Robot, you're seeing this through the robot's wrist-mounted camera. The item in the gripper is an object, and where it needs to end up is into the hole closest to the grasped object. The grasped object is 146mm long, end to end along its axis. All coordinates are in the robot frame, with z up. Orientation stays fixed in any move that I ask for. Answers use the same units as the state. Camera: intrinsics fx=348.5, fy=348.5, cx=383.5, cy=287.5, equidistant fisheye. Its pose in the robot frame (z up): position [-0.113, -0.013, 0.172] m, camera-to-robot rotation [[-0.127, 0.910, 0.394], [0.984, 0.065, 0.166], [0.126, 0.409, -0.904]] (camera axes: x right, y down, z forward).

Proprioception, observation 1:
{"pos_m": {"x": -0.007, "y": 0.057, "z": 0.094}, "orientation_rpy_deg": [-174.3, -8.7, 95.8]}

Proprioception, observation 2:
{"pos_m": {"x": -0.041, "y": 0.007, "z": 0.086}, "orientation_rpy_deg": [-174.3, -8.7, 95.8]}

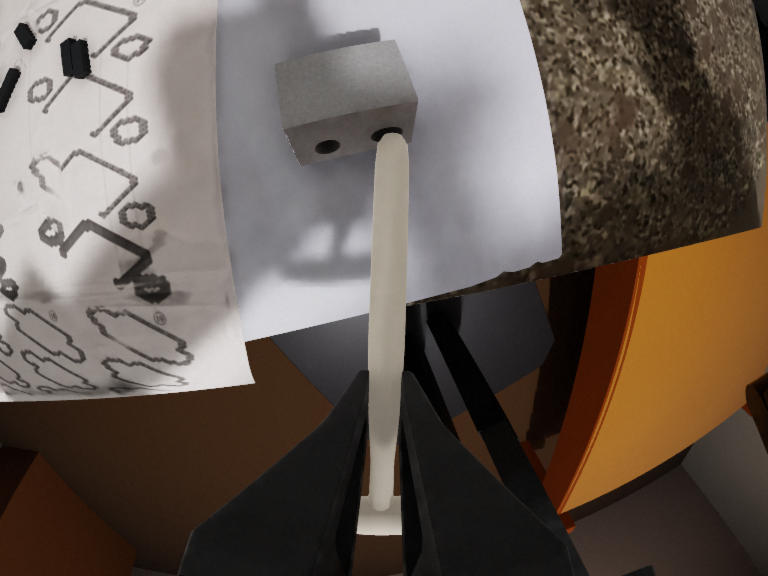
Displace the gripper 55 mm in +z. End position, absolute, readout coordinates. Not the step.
{"x": -0.041, "y": 0.007, "z": 0.141}
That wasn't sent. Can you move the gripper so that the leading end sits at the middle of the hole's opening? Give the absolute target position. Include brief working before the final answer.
Now at {"x": -0.041, "y": 0.007, "z": 0.086}
Move by {"x": -0.001, "y": -0.002, "z": -0.005}
x: -0.041 - 0.001 = -0.042
y: 0.007 - 0.002 = 0.005
z: 0.086 - 0.005 = 0.081
=> {"x": -0.042, "y": 0.005, "z": 0.081}
